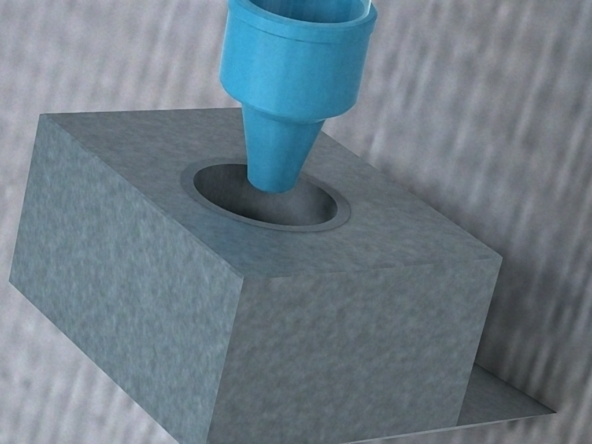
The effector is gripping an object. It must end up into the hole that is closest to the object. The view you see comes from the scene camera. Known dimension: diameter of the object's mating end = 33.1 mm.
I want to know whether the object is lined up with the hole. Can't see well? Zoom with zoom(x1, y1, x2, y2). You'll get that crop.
zoom(140, 10, 420, 290)
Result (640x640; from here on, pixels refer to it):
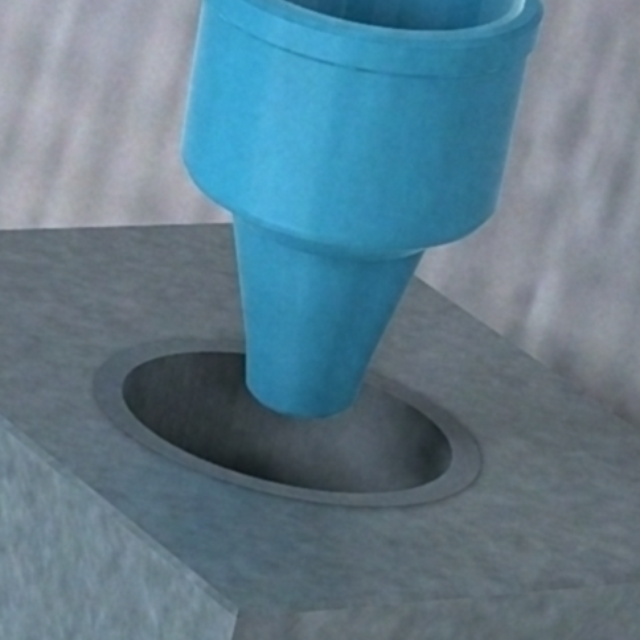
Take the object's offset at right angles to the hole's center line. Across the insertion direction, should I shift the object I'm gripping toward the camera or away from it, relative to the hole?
I should shift it toward the camera.
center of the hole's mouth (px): [287, 420]
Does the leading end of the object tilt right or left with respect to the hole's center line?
right
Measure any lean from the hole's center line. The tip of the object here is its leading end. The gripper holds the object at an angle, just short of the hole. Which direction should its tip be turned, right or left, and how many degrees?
Left, 3 degrees
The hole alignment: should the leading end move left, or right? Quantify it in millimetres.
left, 0.7 mm
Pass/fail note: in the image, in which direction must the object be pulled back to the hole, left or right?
Left
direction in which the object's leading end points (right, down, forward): [-0.16, 0.89, 0.43]
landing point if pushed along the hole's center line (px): [295, 415]
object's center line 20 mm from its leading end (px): [330, 225]
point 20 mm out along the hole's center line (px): [328, 244]
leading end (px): [299, 398]
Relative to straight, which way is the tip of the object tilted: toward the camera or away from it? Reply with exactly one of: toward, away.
away
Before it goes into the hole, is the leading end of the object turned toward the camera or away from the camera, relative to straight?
away
